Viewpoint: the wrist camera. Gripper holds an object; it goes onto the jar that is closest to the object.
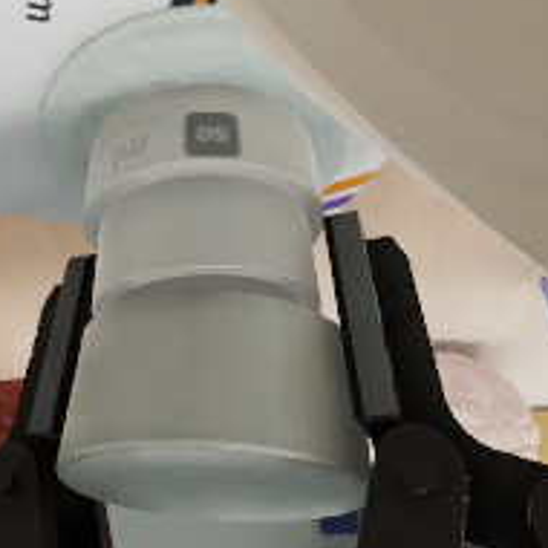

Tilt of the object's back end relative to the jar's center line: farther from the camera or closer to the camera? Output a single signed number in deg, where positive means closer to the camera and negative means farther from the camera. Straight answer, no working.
4

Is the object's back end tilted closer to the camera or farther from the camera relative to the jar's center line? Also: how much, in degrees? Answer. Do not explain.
4° closer

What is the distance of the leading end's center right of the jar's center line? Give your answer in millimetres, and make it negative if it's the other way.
1.8

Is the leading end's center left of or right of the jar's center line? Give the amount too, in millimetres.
1.8 mm right

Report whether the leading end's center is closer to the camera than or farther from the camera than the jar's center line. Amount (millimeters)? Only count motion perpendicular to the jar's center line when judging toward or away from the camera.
8.2 mm farther

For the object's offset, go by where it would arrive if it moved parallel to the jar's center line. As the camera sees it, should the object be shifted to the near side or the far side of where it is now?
the near side

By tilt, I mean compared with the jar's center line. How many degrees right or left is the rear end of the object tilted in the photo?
5° left.

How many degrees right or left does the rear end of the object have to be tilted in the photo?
5° right.
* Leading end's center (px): (217, 354)
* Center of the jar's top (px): (206, 318)
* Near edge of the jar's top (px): (204, 266)
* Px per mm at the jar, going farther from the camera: 2.0
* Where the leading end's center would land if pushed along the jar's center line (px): (216, 333)
